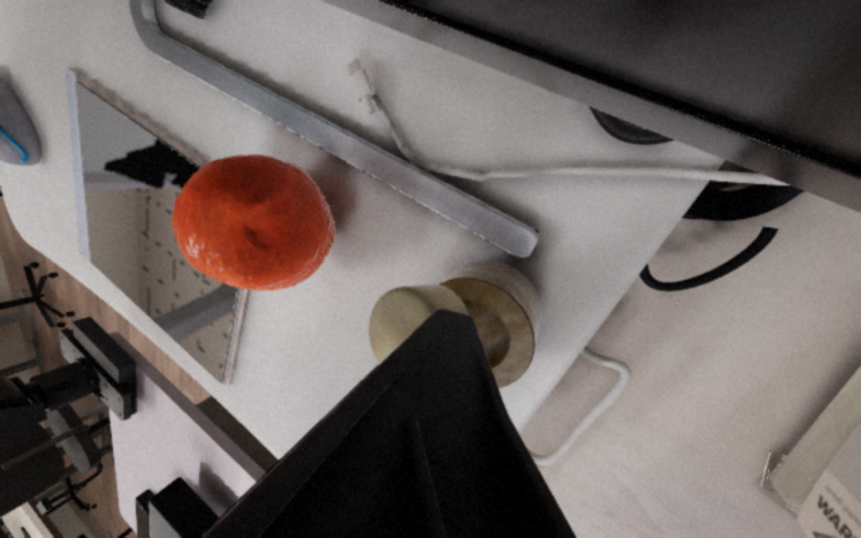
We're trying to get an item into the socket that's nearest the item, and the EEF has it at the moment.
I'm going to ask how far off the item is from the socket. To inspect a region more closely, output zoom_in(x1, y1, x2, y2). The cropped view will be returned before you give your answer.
zoom_in(340, 150, 620, 430)
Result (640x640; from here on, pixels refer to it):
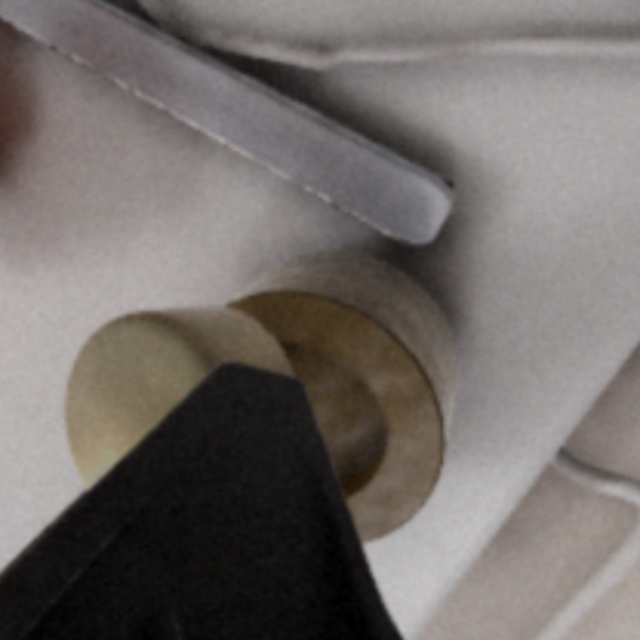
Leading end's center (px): (213, 403)
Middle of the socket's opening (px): (297, 424)
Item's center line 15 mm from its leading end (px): (149, 424)
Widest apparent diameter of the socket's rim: 179 px
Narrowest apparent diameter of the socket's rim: 149 px
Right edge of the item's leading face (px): (302, 428)
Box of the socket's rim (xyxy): [217, 342, 386, 503]
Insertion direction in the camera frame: [0.40, -0.25, 0.88]
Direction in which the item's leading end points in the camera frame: [0.57, -0.03, 0.82]
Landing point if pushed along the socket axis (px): (281, 330)
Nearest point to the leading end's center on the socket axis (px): (236, 522)
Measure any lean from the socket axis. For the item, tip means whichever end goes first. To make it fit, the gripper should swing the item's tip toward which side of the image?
Left
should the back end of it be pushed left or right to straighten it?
right
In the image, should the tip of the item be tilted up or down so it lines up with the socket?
up
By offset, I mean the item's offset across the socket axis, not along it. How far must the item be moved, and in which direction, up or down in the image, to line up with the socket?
19.5 mm down
